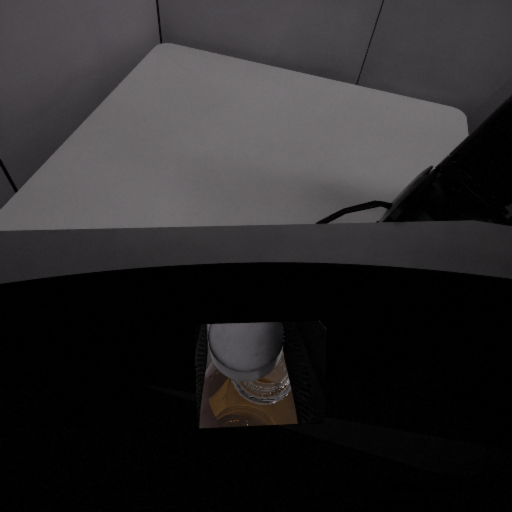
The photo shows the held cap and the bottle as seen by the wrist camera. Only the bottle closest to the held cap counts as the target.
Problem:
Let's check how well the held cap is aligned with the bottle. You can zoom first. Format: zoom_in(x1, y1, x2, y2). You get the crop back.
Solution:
zoom_in(110, 290, 310, 490)
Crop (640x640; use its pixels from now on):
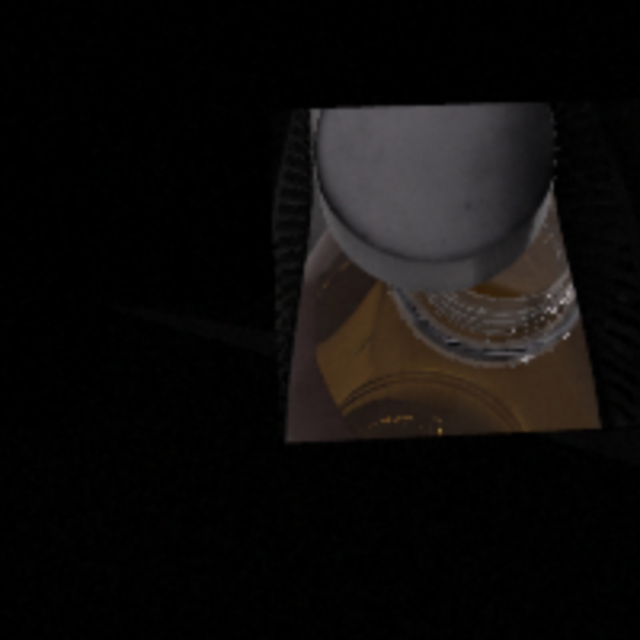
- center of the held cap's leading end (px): [435, 178]
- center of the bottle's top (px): [500, 217]
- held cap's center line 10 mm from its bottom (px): [435, 147]
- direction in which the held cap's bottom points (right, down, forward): [-0.02, 0.57, 0.82]
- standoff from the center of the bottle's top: 5.5 mm
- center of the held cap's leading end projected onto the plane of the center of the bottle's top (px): [432, 195]

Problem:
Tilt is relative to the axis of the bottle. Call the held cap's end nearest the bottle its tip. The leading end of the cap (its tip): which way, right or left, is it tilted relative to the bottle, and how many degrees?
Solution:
Right, 4°

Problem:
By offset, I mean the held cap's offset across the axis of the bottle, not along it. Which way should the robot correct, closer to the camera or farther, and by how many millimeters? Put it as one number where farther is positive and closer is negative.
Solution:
-0.9 mm
